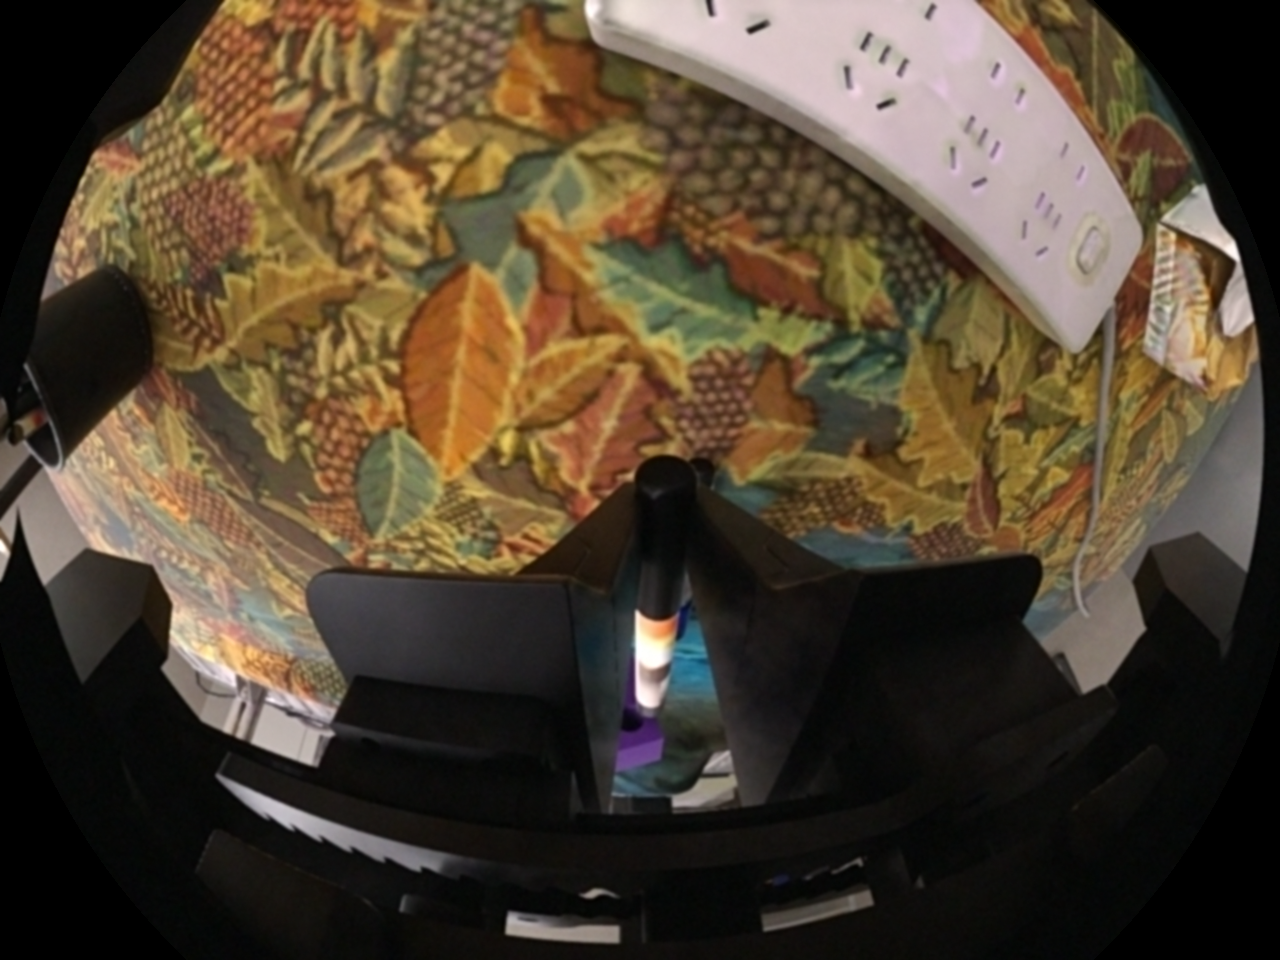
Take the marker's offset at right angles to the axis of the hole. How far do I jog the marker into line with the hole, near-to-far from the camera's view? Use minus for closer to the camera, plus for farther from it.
-5 mm
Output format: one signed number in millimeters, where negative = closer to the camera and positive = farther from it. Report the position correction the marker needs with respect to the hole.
-5
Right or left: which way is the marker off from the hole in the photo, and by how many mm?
Right, 9 mm
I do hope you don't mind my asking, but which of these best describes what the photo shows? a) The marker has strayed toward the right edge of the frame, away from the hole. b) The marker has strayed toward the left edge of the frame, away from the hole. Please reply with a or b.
a
